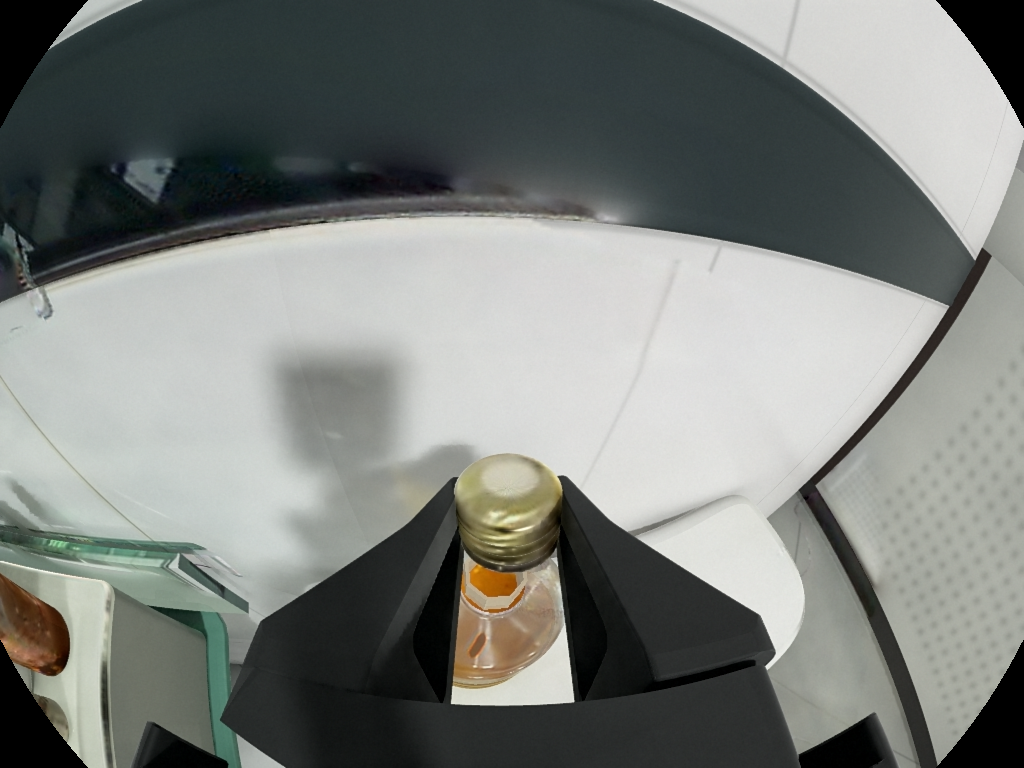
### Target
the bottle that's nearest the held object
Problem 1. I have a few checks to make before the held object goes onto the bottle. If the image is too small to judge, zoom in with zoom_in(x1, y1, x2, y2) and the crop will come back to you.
zoom_in(420, 450, 590, 620)
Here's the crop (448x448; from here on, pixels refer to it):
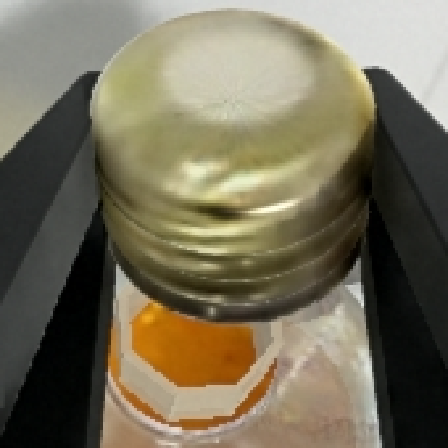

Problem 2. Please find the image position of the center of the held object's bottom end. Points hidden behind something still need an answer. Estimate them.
(236, 212)

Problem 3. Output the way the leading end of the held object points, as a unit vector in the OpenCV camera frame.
[-0.01, 0.83, 0.55]

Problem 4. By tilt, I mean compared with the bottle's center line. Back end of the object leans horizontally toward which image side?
Left

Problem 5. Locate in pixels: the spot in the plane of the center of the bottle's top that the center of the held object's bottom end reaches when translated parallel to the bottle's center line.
(203, 310)

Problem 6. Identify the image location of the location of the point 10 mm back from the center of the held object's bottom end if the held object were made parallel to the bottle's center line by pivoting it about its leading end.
(249, 172)

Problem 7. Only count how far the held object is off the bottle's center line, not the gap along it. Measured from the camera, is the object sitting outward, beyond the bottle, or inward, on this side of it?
Outward

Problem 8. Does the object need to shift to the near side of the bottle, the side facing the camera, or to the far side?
near

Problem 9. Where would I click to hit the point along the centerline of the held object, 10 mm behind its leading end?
(236, 156)

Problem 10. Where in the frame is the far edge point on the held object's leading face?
(270, 117)

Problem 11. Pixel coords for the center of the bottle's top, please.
(200, 321)

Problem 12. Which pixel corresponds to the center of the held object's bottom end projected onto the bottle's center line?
(233, 225)

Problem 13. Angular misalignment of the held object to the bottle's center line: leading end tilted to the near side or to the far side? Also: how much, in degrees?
9° to the near side
